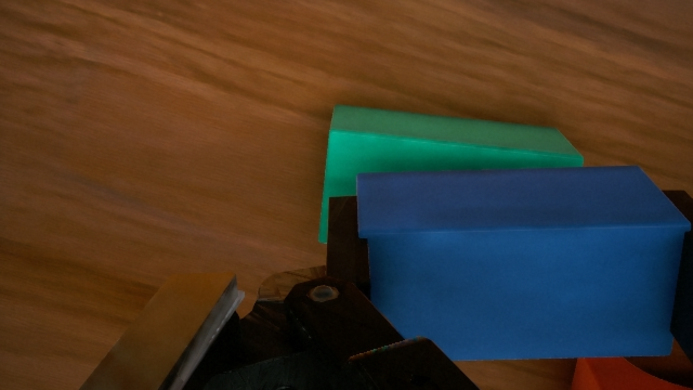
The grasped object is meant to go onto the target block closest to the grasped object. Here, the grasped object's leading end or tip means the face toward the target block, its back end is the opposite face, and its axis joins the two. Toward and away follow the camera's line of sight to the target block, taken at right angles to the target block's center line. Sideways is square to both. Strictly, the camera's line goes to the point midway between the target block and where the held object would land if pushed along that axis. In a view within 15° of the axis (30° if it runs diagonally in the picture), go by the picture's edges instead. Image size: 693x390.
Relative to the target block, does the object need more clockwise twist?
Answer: Yes.
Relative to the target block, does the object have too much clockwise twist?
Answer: No.
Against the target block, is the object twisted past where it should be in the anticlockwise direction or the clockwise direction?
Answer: anticlockwise
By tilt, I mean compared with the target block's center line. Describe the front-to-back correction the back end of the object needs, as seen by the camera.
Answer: Leaning toward the camera
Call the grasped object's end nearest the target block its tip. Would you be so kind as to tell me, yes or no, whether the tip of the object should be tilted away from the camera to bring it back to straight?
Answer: Yes
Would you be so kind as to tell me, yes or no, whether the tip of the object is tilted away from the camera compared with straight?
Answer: No
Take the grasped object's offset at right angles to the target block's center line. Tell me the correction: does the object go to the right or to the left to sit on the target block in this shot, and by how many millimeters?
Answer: To the left, 7.6 millimeters
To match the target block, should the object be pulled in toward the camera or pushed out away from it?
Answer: Pulled in
